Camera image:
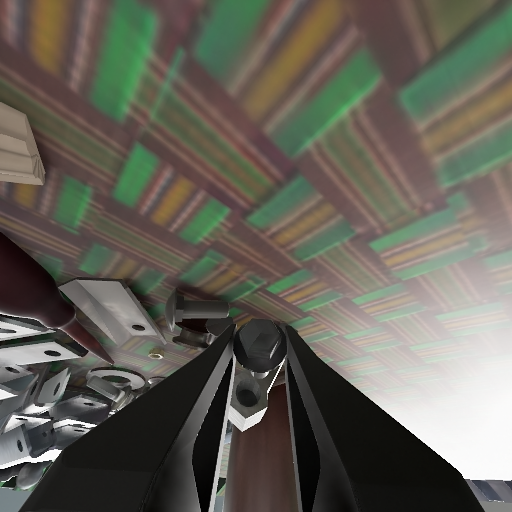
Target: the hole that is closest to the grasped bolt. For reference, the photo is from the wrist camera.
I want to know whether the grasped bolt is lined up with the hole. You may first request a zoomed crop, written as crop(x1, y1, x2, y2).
crop(190, 330, 310, 450)
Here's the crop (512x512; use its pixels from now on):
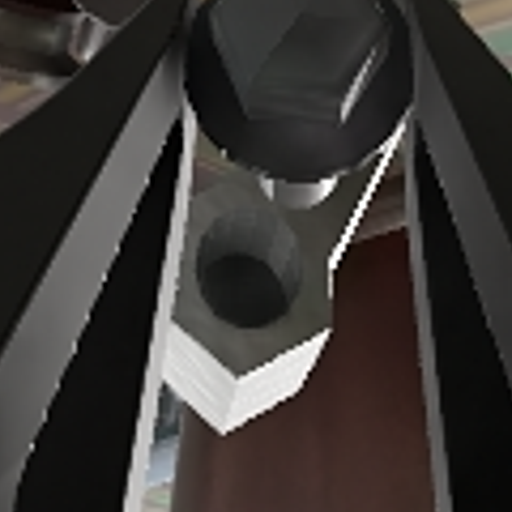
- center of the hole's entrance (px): [249, 264]
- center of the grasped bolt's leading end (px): [297, 168]
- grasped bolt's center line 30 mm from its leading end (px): [299, 44]
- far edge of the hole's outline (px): [265, 208]
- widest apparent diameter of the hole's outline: 123 px
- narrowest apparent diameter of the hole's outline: 107 px
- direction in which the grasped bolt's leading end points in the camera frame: [0.00, 0.76, 0.64]
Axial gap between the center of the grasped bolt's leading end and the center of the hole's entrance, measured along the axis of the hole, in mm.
Unclear when looking along the axis: about 14 to 29 mm. A side view would help.
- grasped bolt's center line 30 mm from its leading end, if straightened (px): [328, 62]
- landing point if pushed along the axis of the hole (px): [284, 210]
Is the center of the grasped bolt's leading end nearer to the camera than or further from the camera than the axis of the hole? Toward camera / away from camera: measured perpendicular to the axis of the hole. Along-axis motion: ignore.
further
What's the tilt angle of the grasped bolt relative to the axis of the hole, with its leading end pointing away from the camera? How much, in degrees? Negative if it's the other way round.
-2
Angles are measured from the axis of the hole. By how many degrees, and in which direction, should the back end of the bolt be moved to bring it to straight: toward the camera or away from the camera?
2°, toward the camera
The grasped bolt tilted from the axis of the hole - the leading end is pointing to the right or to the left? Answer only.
right
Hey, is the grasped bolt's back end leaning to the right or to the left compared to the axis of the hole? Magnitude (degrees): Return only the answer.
left, 6°
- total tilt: 7°
